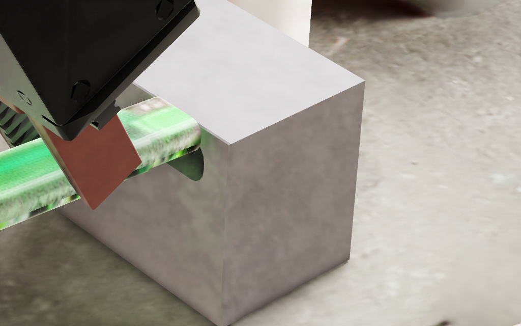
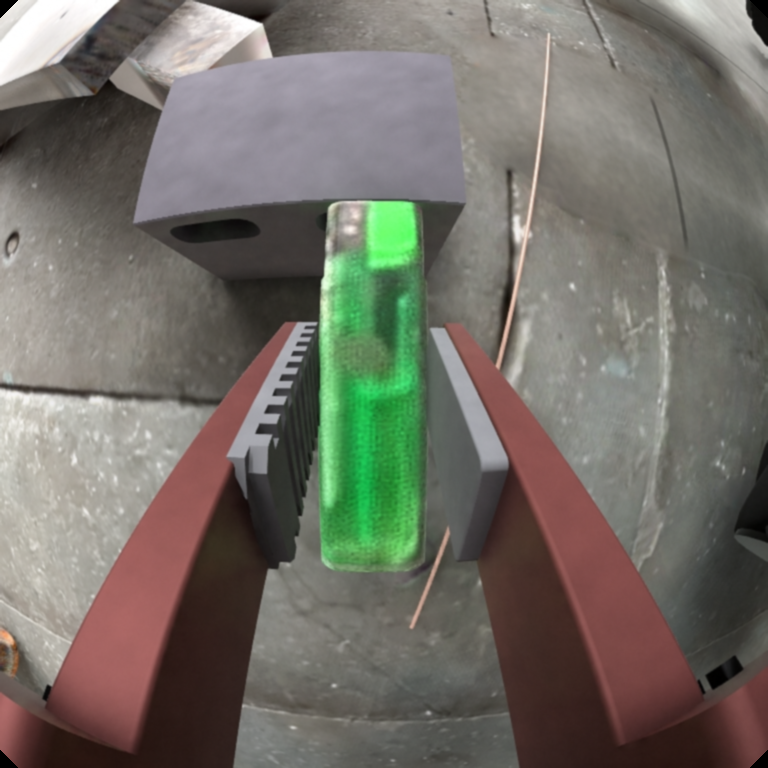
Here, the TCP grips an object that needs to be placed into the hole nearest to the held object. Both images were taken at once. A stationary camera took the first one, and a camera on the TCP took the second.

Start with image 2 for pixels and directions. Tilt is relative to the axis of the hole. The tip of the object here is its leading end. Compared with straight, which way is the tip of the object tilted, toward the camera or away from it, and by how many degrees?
Away from the camera, 4°

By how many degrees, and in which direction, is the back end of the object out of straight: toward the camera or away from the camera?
4°, toward the camera

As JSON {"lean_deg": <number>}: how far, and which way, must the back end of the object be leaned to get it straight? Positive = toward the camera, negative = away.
{"lean_deg": -4}

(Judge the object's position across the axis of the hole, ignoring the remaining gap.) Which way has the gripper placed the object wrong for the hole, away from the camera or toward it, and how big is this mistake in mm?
Toward the camera, 10 mm.

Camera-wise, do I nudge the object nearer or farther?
farther

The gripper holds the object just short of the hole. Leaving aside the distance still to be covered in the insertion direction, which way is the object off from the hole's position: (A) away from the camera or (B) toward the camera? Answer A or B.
B

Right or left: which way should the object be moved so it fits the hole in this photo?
left
